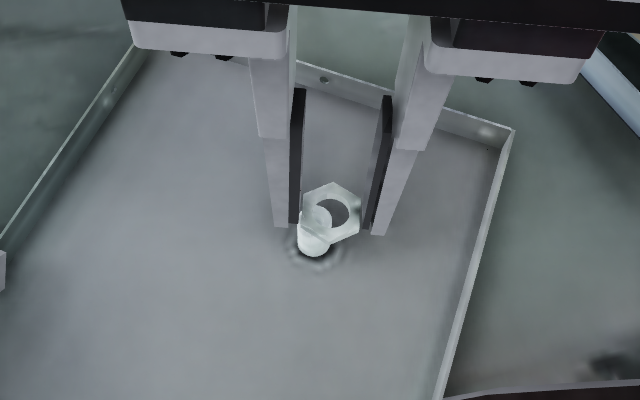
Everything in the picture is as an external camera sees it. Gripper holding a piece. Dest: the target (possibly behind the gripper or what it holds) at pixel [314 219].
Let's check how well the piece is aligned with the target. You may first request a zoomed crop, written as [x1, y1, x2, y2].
[270, 180, 370, 280]
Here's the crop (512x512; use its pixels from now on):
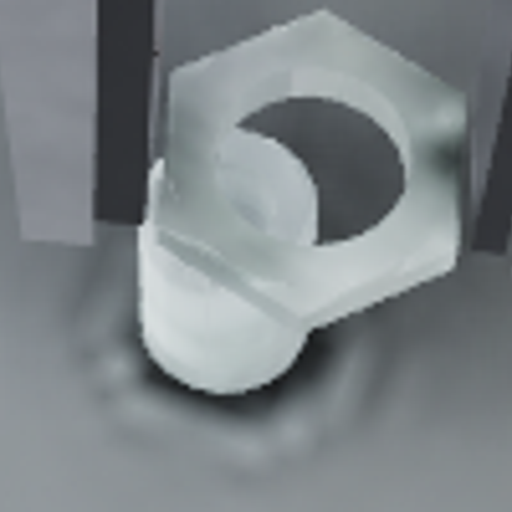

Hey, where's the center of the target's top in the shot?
(229, 203)

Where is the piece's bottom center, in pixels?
(310, 182)

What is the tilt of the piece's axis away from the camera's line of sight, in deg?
26 degrees

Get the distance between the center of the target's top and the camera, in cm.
18.7 cm

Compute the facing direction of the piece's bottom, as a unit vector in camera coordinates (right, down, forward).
[-0.03, 0.46, 0.89]

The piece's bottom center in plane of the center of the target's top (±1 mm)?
No

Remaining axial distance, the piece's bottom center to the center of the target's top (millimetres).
9 mm

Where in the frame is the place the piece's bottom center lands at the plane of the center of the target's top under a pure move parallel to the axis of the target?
(303, 249)

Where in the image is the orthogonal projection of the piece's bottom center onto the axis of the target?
(231, 134)

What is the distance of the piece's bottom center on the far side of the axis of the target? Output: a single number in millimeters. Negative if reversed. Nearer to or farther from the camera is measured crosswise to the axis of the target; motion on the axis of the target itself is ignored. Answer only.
-3

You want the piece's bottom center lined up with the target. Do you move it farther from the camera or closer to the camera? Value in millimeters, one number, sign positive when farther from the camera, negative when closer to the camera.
3
